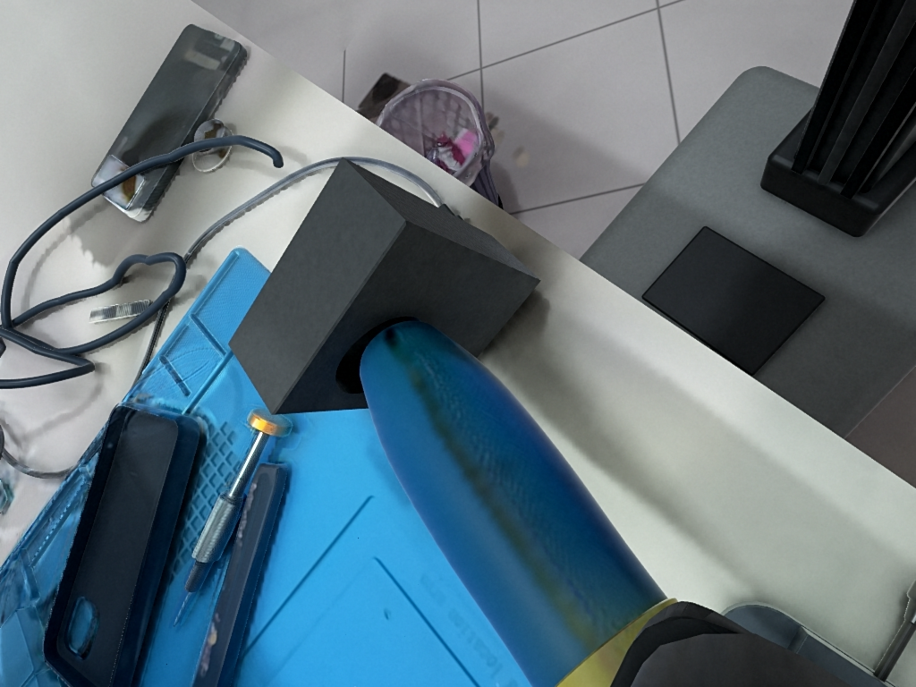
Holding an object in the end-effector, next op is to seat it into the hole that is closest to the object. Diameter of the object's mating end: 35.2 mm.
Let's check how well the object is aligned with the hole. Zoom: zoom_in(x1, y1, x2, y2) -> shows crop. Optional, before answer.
zoom_in(230, 177, 740, 687)
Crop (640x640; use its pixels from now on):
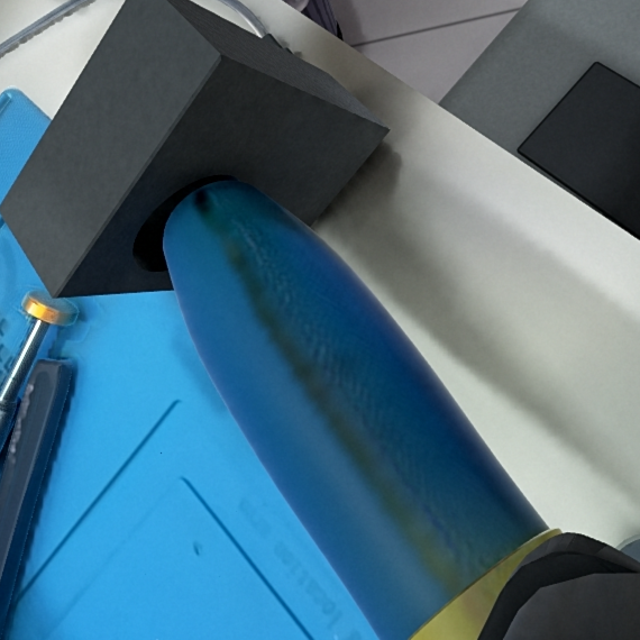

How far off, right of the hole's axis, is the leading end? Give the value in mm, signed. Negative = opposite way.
4.8

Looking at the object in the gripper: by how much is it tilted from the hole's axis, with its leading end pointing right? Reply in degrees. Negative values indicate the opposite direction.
4

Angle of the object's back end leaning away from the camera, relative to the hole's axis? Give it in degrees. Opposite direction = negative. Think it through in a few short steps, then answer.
If it were straight, the object would be seen about 61° from end-on
It's seen about 48° from end-on
Its back end leans 61 - 48 = 13° toward the camera, so its leading end points away from the camera
Final answer: -13

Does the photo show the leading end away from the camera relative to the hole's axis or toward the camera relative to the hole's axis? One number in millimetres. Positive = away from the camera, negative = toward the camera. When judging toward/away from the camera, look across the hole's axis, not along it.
-1.3

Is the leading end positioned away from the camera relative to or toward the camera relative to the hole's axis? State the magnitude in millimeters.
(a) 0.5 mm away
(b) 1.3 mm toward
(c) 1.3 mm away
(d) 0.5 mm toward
b
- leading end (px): (211, 220)
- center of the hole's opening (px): (191, 225)
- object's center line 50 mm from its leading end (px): (308, 359)
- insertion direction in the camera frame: [-0.61, -0.67, 0.43]
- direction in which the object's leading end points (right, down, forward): [-0.50, -0.60, 0.62]
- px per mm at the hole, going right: 3.7
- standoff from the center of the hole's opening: 3.4 mm
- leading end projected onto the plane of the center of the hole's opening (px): (204, 212)
